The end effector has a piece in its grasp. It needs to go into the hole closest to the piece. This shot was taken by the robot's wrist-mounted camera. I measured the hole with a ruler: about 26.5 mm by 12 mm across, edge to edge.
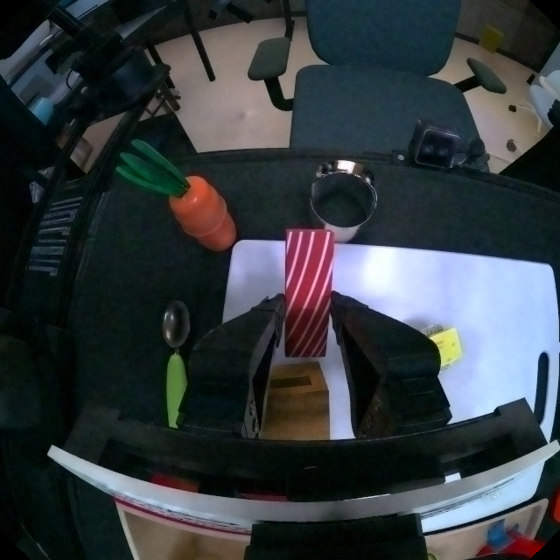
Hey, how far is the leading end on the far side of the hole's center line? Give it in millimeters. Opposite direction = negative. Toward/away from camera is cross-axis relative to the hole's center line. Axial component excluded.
+9.9
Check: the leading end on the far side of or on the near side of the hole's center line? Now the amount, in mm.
Far side, 9.9 mm
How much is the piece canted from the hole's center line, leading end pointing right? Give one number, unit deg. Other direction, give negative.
-6
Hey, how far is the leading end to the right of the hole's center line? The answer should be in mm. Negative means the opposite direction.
+11.3
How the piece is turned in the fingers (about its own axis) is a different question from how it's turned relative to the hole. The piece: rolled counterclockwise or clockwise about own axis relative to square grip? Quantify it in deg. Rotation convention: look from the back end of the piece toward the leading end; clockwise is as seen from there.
Counterclockwise, 5°
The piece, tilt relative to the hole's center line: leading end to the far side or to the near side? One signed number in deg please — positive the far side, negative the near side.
+13
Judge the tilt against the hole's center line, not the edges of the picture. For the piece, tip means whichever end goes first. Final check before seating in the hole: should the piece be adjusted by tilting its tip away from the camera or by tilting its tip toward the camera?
It should be adjusted by tilting its tip 13° toward the camera.
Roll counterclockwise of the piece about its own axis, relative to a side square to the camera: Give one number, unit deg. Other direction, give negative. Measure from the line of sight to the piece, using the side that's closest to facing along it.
+9
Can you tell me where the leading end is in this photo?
(304,353)
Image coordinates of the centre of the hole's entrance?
(288,382)
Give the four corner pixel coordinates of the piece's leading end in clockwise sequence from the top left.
(284,349), (322,348), (325,357), (285,358)
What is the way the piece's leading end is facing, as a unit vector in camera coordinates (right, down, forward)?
[0.00, 0.95, 0.32]
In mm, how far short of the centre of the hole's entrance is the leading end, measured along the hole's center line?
14.5 mm
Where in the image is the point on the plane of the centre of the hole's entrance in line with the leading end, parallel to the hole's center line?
(306,373)
